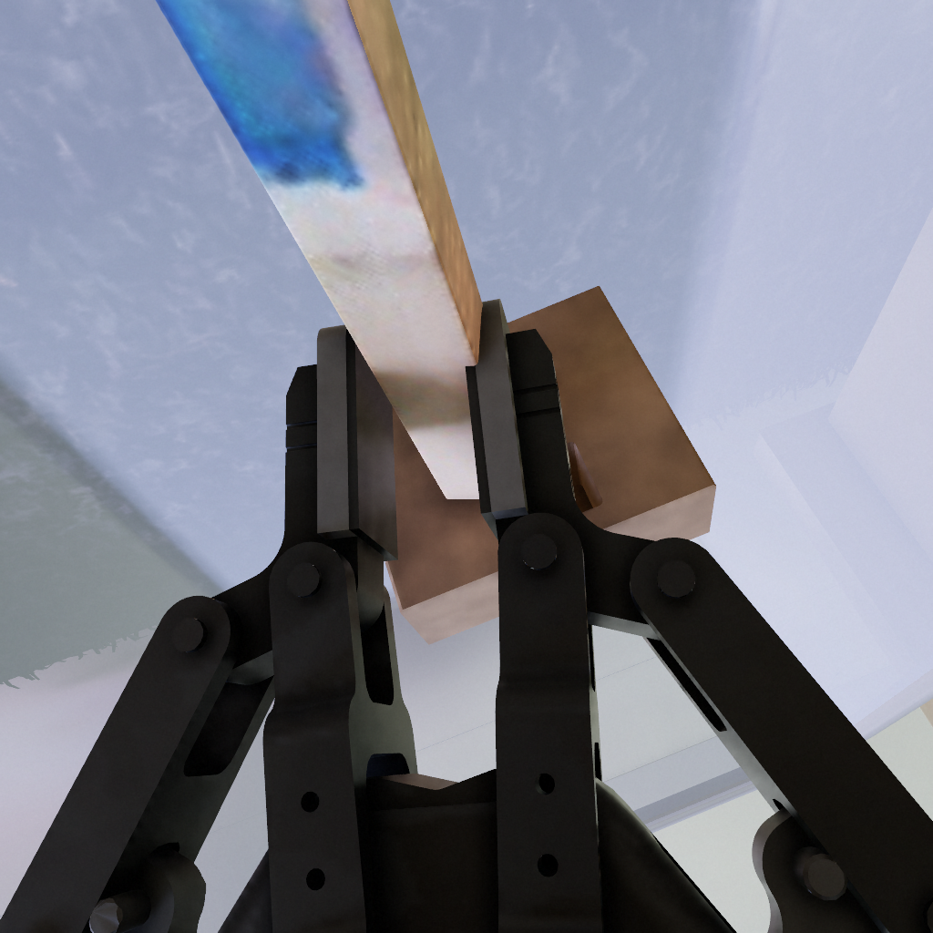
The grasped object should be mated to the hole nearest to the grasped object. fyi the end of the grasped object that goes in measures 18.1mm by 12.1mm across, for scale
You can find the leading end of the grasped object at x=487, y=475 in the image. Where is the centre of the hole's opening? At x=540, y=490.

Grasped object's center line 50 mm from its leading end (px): x=436, y=354
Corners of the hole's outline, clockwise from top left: x=478, y=479, x=573, y=440, x=604, y=503, x=504, y=543
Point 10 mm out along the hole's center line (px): x=534, y=470
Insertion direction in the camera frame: [0.20, 0.47, 0.86]
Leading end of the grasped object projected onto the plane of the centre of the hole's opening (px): x=490, y=482
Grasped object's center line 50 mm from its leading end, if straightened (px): x=434, y=342
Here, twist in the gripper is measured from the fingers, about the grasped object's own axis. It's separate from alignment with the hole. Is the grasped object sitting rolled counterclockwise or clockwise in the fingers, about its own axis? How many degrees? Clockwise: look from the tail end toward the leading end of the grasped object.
Clockwise, 8°
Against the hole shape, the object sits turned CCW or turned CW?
CW
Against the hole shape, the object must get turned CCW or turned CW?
CCW
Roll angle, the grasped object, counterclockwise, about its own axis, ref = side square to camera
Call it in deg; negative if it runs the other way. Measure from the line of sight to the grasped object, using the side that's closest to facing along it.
-25
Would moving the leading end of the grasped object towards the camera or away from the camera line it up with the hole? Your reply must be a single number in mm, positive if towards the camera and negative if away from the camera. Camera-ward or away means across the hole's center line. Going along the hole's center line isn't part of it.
6.1
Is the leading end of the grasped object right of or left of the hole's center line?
Left
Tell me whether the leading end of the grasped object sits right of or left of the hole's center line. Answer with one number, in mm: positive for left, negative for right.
10.1
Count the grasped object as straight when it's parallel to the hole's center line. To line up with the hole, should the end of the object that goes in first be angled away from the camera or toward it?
toward
